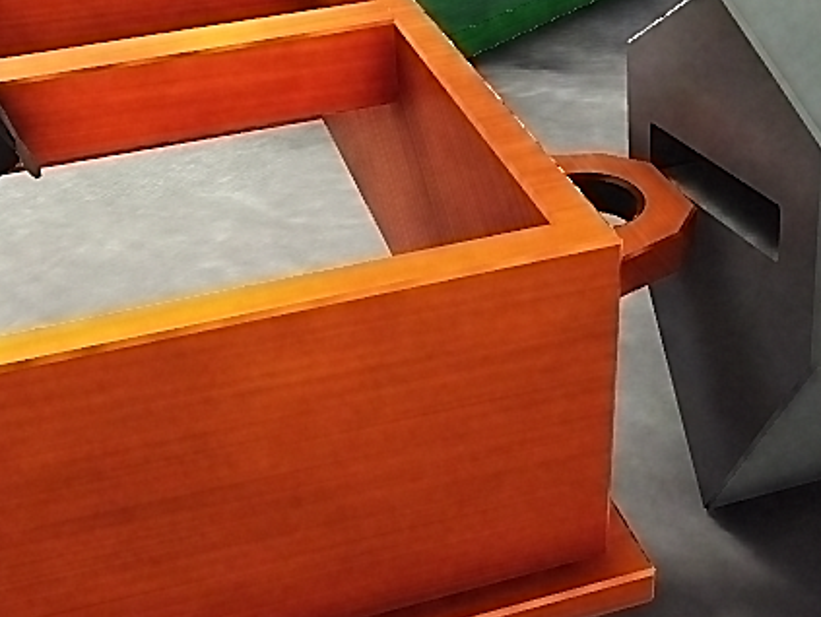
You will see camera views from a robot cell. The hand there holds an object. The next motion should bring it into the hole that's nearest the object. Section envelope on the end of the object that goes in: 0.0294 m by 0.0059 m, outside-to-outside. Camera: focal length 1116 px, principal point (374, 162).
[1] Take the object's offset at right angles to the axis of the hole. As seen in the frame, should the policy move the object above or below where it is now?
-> Above
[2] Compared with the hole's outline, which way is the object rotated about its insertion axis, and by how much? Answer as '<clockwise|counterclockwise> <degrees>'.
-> clockwise 7
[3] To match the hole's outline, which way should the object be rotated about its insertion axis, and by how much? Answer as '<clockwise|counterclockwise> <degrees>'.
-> counterclockwise 7
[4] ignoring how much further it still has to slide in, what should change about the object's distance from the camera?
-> make it closer
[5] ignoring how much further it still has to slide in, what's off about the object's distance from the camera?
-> it's too far
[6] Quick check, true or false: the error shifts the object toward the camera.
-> False
